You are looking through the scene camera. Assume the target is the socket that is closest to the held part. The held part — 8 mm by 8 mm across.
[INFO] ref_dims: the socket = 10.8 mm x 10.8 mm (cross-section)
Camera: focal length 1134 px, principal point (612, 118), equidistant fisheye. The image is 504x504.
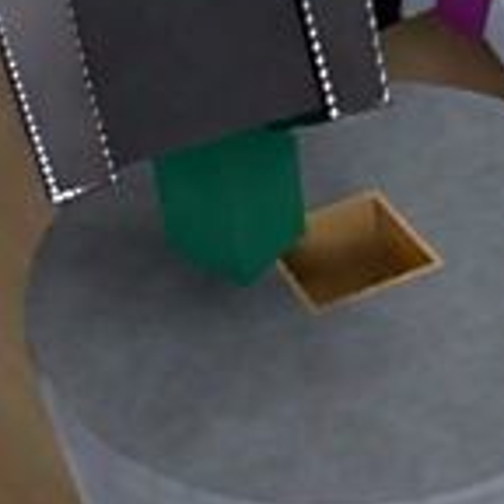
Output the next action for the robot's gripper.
Twist the held part 28° clockwise, as seen from its tail end. Shift the held part 8.7 mm right. Then slide it straight in.
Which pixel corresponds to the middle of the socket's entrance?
(346, 248)
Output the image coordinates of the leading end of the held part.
(239, 243)
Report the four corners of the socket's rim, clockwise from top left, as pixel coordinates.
(261, 233), (373, 194), (436, 262), (316, 308)
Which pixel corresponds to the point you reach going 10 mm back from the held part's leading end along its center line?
(222, 139)
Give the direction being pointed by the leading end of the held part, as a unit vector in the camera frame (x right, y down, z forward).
[-0.06, 0.84, 0.54]
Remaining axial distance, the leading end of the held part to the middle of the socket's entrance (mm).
2.3 mm
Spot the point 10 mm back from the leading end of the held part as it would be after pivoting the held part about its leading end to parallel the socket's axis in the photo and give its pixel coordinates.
(224, 139)
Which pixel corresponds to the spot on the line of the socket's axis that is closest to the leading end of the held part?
(344, 226)
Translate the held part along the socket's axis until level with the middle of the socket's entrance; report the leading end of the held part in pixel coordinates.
(242, 265)
